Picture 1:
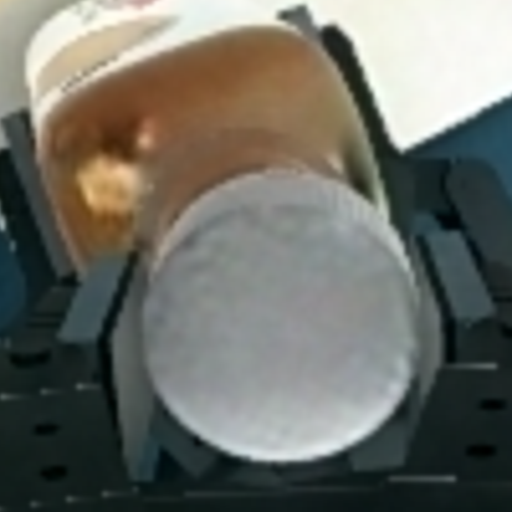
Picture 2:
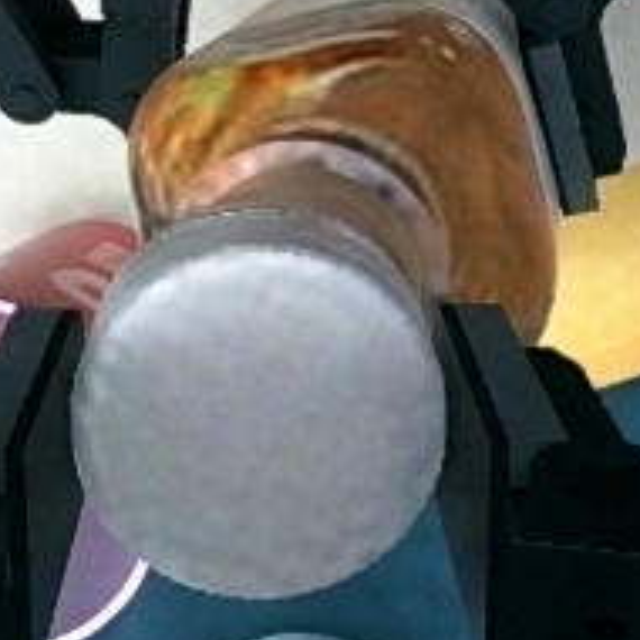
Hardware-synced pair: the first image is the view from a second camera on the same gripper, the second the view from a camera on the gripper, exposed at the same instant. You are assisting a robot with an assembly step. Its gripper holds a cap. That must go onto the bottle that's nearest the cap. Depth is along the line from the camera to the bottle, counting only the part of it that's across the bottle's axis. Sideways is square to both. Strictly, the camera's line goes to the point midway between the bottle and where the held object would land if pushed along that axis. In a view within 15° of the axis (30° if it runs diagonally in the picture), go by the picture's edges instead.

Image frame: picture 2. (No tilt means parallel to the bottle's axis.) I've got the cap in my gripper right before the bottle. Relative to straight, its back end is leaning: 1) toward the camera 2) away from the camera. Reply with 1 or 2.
1
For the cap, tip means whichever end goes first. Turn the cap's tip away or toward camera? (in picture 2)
toward
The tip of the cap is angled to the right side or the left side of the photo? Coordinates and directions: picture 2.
It is angled to the left side.
